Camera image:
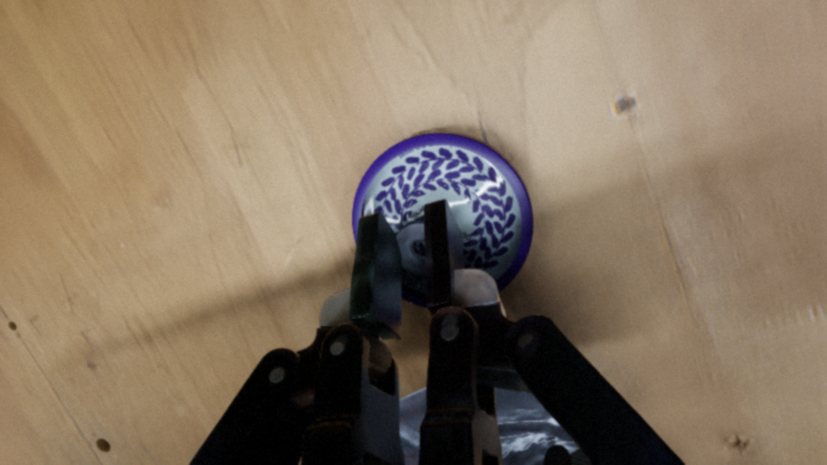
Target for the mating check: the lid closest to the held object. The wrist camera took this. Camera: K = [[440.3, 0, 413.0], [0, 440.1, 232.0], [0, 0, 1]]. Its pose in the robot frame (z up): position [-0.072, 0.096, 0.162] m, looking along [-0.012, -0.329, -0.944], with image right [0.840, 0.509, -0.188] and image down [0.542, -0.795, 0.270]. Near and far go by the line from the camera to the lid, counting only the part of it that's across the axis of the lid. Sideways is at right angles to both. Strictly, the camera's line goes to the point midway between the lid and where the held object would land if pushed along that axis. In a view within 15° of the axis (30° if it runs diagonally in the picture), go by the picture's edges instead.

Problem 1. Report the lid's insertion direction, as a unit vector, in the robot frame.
[0.00, 0.00, -1.00]
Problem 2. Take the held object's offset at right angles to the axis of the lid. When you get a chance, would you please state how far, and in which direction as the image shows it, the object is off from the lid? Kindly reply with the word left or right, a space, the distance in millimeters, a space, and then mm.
left 1.5 mm
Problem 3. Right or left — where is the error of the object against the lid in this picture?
Left
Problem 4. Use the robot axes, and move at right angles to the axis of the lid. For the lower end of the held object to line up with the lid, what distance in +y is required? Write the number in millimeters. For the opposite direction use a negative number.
8.4
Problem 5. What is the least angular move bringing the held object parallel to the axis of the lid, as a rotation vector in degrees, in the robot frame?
[-4, -1, 0]
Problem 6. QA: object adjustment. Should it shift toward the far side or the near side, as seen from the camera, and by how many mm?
Near side, 8.3 mm
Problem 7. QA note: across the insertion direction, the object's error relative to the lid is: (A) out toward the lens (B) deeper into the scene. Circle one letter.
B
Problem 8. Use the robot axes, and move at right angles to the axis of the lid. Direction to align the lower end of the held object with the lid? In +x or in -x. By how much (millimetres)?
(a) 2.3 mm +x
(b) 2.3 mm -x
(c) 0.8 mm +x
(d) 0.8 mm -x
c
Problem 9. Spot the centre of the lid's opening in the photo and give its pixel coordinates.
(438, 226)
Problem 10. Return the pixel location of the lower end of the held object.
(422, 247)
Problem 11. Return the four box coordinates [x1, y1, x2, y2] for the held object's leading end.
[394, 220, 451, 273]
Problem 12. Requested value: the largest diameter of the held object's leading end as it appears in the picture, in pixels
58 px
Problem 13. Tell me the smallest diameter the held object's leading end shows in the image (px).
52 px
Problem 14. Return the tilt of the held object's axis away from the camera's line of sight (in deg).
24°
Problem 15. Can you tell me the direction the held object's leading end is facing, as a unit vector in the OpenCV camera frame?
[0.20, -0.33, 0.92]
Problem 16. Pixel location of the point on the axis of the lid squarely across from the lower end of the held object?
(437, 229)
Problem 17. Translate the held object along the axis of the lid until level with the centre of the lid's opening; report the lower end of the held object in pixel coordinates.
(424, 243)
